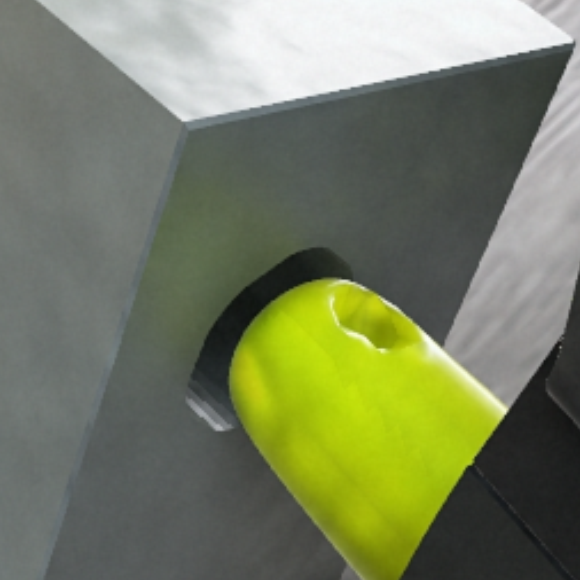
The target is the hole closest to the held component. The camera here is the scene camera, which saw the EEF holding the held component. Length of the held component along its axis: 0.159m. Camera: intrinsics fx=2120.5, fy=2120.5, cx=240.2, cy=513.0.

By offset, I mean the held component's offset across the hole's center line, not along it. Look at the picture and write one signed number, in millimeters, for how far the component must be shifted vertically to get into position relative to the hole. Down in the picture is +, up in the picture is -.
+2 mm
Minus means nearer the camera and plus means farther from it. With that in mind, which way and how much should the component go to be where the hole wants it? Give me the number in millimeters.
+4 mm
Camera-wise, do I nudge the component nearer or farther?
farther
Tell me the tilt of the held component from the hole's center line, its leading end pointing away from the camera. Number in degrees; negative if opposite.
-4
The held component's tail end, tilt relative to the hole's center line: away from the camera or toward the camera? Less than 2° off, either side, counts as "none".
Away
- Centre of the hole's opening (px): (271, 340)
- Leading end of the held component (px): (272, 321)
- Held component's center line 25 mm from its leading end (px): (408, 463)
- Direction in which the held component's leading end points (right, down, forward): [-0.62, -0.69, 0.38]
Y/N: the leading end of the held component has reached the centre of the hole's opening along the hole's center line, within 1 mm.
Yes
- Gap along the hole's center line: 1 mm
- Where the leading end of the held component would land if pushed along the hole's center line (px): (269, 318)
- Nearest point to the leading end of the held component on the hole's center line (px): (274, 343)
